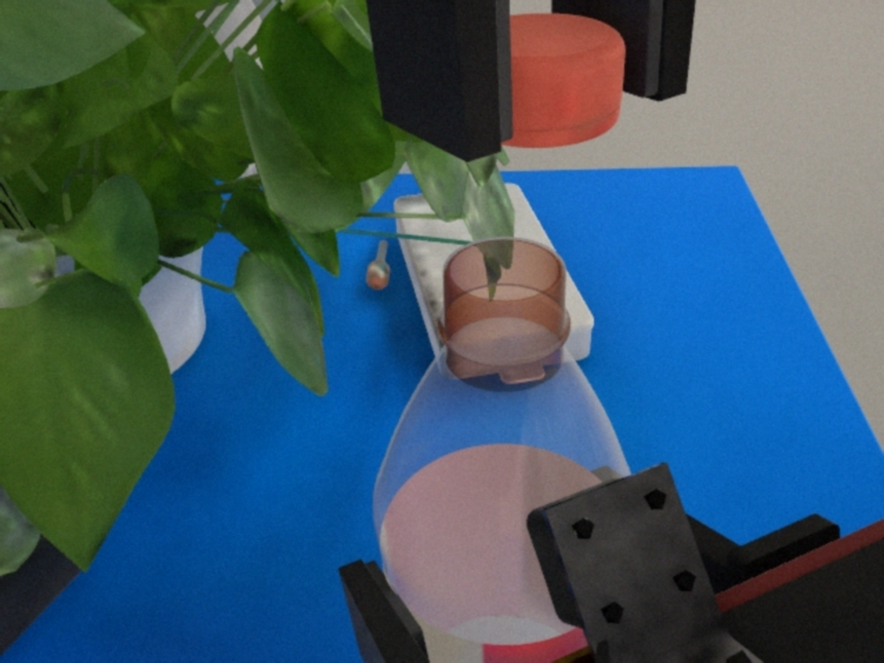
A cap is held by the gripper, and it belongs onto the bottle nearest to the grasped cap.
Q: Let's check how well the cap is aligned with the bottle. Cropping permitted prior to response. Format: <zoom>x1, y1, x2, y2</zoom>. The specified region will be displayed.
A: <zoom>220, 0, 680, 460</zoom>
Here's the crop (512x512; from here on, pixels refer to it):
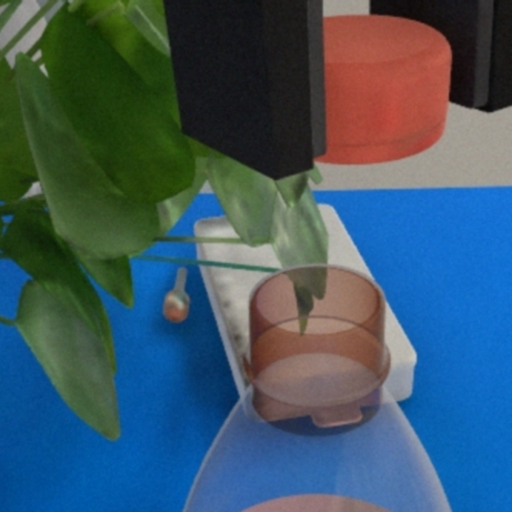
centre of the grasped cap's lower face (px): (353, 129)
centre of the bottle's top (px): (316, 298)

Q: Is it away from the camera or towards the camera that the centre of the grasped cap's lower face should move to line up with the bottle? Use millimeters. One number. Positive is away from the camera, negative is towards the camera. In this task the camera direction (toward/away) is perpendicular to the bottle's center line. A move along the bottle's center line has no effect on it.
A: -0.7
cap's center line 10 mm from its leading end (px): (354, 69)
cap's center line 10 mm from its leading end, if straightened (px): (355, 70)
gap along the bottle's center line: 33.1 mm

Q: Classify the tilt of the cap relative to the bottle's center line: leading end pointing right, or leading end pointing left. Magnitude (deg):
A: 1° right
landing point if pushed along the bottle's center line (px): (348, 297)

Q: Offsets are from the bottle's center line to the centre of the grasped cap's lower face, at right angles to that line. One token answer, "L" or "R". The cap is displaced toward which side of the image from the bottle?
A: R
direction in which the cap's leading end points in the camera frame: [0.05, 0.82, 0.57]
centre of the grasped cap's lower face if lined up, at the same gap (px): (318, 131)
